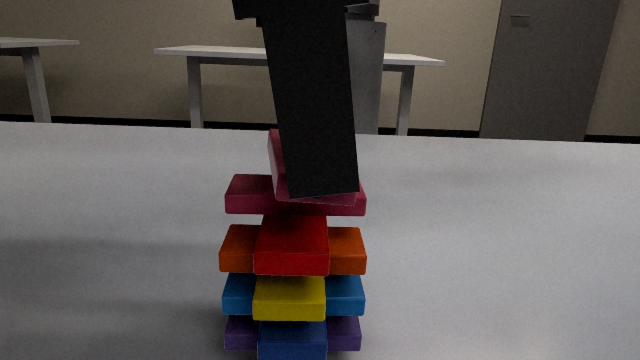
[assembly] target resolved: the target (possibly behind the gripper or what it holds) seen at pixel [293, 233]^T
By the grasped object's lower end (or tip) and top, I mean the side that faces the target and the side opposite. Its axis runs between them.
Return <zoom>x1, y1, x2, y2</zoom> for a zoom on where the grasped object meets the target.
<zoom>230, 130, 390, 290</zoom>
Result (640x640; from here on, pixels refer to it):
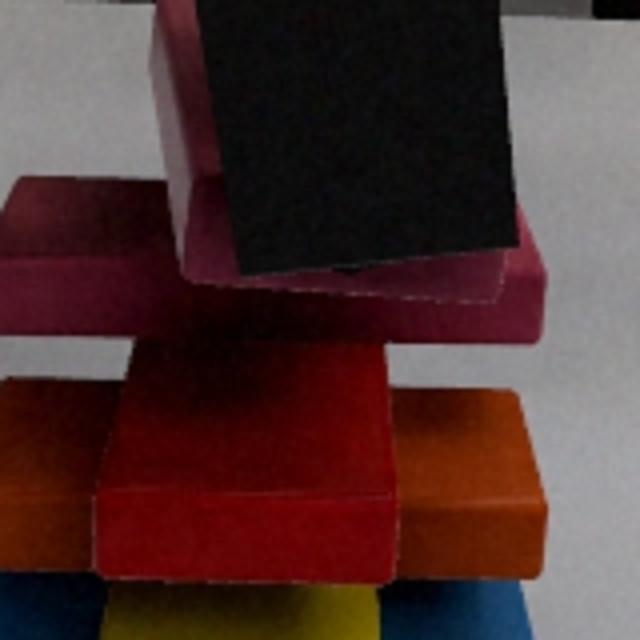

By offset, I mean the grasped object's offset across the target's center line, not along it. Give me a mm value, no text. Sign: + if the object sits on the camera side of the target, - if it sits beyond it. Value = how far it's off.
-8.2

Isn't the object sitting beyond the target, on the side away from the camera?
Yes

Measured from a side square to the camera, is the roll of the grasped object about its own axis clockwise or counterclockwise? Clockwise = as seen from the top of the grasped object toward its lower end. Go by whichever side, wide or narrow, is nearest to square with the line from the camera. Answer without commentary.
Counterclockwise

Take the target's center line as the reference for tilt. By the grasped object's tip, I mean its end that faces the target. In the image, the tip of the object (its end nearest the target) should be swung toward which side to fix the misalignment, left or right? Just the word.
right

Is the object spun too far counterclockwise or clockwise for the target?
Counterclockwise

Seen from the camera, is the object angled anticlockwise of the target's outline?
Yes

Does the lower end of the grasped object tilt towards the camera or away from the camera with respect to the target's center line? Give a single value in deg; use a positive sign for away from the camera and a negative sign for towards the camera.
1
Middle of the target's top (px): (253, 414)
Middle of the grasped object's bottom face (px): (297, 172)
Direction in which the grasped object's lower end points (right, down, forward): [-0.15, 0.93, 0.34]
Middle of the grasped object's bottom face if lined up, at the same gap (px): (258, 210)
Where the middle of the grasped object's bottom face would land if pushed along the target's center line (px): (291, 364)
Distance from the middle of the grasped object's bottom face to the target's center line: 8.7 mm
